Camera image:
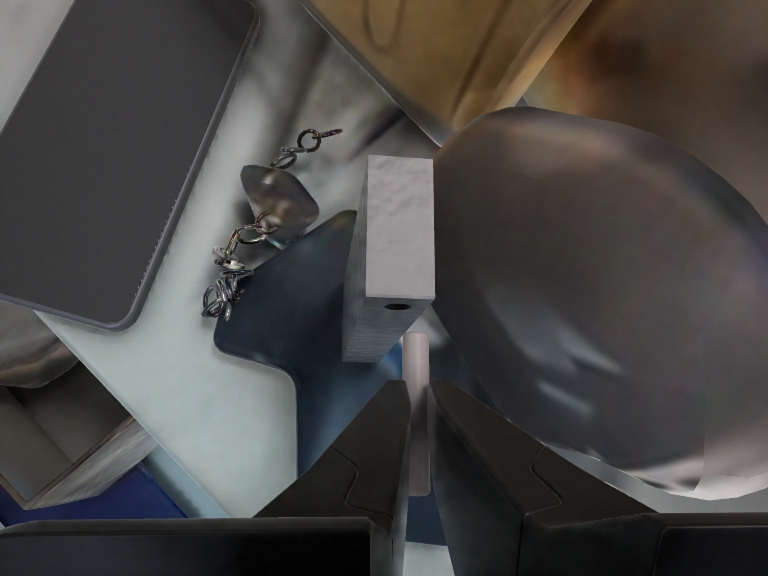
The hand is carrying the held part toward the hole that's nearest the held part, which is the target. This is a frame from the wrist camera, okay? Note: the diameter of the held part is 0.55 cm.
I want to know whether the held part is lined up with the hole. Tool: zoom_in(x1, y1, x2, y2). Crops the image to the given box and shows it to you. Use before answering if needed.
zoom_in(260, 250, 500, 490)
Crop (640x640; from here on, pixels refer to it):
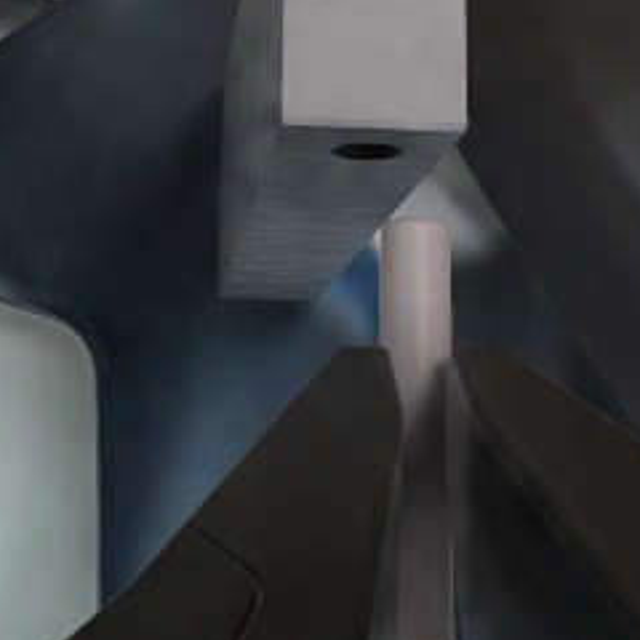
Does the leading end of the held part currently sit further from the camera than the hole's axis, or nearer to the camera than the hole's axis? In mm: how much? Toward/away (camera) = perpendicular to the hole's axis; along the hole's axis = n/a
2.3 mm nearer
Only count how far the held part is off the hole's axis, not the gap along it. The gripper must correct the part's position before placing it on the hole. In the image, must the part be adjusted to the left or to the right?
To the left
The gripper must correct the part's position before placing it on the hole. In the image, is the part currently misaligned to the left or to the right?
To the right
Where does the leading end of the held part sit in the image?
(415, 219)
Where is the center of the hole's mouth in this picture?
(367, 151)
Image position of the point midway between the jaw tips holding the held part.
(407, 412)
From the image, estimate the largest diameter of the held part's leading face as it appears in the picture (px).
68
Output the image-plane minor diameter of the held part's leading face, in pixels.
8
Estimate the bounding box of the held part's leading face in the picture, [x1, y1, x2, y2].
[381, 216, 449, 223]
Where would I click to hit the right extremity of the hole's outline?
(405, 151)
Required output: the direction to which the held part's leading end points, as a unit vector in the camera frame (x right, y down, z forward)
[0.01, -0.98, 0.19]
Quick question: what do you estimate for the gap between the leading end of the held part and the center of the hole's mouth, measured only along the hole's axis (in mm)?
6.2
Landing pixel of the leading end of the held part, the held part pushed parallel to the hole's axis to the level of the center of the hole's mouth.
(414, 145)
